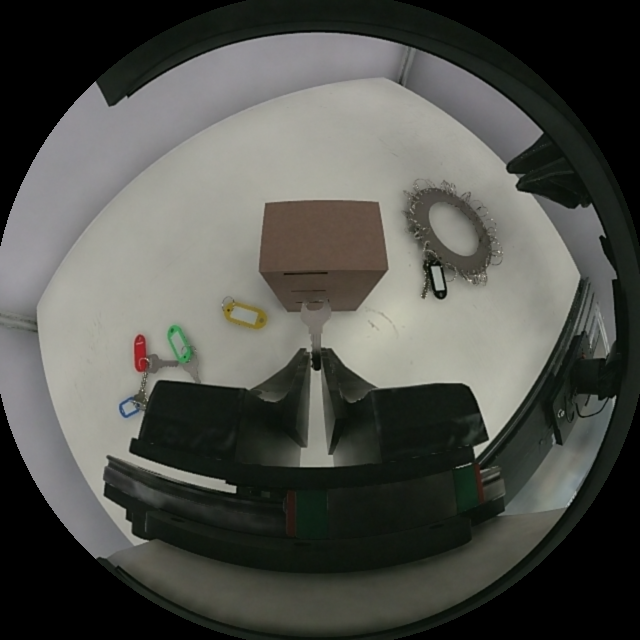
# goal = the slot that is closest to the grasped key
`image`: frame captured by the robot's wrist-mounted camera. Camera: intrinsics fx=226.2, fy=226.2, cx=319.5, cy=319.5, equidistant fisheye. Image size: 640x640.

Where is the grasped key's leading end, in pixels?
(315, 297)
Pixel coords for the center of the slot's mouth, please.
(308, 290)
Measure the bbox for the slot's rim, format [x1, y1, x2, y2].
[290, 289, 326, 291]
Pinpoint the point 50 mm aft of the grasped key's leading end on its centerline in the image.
(316, 369)
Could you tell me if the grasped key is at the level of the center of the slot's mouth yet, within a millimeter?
No
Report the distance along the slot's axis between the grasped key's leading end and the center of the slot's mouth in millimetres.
5.1 mm
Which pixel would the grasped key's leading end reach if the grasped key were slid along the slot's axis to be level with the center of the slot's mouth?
(315, 290)
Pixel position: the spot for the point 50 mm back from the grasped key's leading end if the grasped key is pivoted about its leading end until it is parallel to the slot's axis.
(316, 369)
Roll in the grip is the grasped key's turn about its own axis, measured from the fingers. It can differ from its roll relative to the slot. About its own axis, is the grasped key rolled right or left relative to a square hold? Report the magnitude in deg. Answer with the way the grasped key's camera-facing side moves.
Left, 27°
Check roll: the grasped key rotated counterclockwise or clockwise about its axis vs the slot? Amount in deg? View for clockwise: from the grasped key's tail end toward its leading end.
Counterclockwise, 27°
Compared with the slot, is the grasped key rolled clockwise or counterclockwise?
Counterclockwise
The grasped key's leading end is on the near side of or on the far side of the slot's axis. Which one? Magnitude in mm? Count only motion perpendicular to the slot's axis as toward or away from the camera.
Can't tell exactly from this view: probably between 9.0 mm to the near side and 2.0 mm to the far side. I'd look again from closer, or from another side.
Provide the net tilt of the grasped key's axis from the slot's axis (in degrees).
1°
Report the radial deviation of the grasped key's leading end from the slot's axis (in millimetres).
5.0 mm
